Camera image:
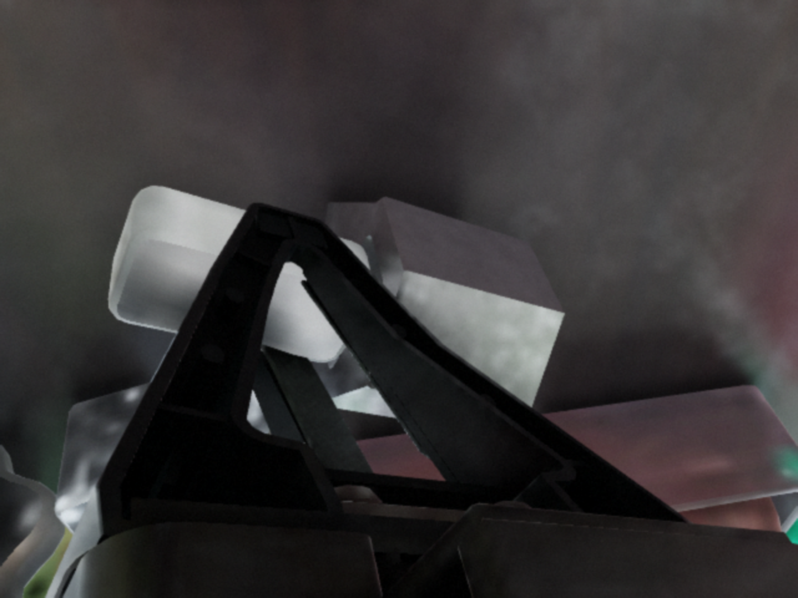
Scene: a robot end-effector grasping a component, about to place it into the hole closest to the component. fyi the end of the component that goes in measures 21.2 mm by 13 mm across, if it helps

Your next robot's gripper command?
Shift the component 4.0 mm away from the camera. Then guide it straight in.
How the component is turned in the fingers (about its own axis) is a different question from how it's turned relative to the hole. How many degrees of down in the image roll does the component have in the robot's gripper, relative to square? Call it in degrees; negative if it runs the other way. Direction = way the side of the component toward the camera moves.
1
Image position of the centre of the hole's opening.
(349, 302)
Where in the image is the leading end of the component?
(353, 307)
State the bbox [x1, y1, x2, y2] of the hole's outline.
[319, 231, 384, 372]
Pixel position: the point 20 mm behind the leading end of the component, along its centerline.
(252, 282)
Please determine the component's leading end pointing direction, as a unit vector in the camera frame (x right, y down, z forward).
[0.87, 0.22, 0.45]
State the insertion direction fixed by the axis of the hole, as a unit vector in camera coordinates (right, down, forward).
[0.87, 0.22, 0.45]
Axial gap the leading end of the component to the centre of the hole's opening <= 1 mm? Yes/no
yes
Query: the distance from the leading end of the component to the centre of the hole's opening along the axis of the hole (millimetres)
0.6 mm
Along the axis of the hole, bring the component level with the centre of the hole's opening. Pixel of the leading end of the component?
(356, 308)
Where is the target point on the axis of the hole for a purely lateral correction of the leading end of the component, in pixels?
(346, 301)
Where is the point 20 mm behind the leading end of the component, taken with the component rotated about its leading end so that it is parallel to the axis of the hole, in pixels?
(252, 283)
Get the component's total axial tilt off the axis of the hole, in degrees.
0 deg
